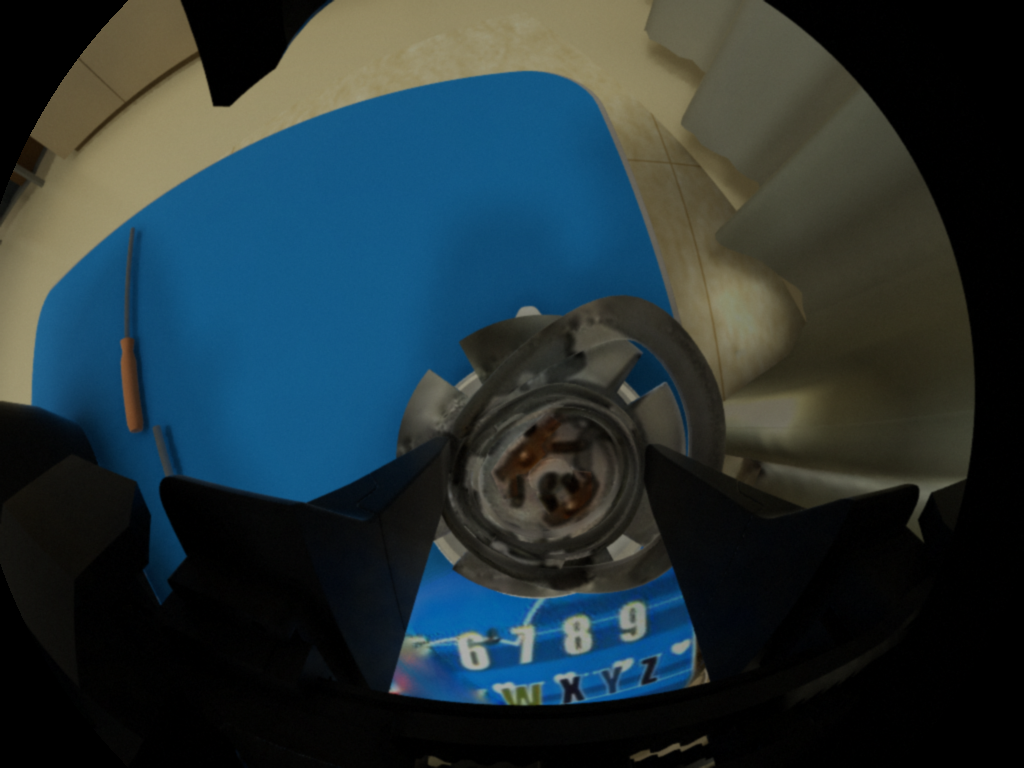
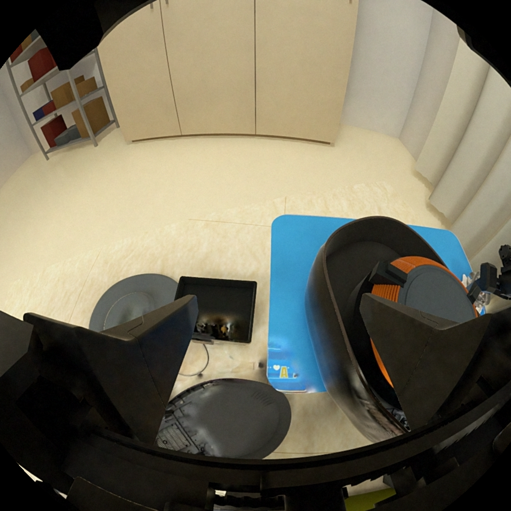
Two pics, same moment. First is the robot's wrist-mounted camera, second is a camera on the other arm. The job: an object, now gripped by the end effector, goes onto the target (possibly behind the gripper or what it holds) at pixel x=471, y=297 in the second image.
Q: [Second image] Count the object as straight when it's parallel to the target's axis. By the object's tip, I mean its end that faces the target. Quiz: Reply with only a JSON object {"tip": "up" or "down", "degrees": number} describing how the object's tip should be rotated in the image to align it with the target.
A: {"tip": "down", "degrees": 7}

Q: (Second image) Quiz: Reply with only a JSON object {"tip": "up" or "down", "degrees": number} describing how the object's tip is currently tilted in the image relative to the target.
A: {"tip": "up", "degrees": 7}

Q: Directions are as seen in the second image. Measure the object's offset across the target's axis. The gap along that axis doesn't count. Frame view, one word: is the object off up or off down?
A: up

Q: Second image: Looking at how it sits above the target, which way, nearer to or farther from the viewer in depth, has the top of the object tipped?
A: Toward the viewer

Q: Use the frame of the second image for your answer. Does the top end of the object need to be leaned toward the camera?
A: No

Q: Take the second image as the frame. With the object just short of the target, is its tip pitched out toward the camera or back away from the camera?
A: Back away from the camera
